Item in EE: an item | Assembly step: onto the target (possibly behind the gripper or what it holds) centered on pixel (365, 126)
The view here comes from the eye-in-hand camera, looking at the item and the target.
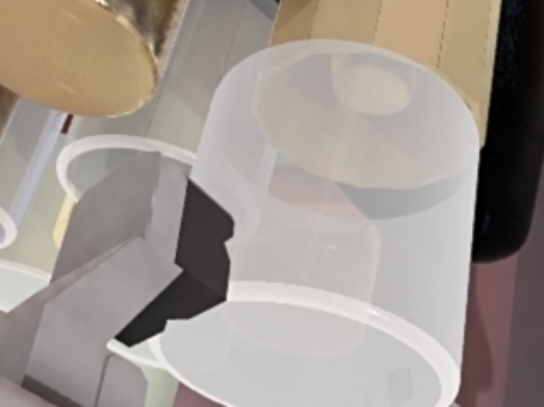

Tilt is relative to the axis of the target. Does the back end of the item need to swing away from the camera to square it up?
Yes
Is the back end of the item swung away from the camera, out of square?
No
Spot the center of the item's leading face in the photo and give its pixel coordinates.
(342, 140)
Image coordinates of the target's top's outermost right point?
(481, 149)
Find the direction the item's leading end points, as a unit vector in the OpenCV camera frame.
[0.18, -0.82, 0.54]
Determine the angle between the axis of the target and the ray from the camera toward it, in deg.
54
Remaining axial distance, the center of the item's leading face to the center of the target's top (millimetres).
3.8 mm
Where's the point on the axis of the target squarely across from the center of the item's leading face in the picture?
(361, 143)
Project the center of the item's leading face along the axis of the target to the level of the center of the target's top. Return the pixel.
(345, 123)
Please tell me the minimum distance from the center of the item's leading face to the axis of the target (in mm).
3.6
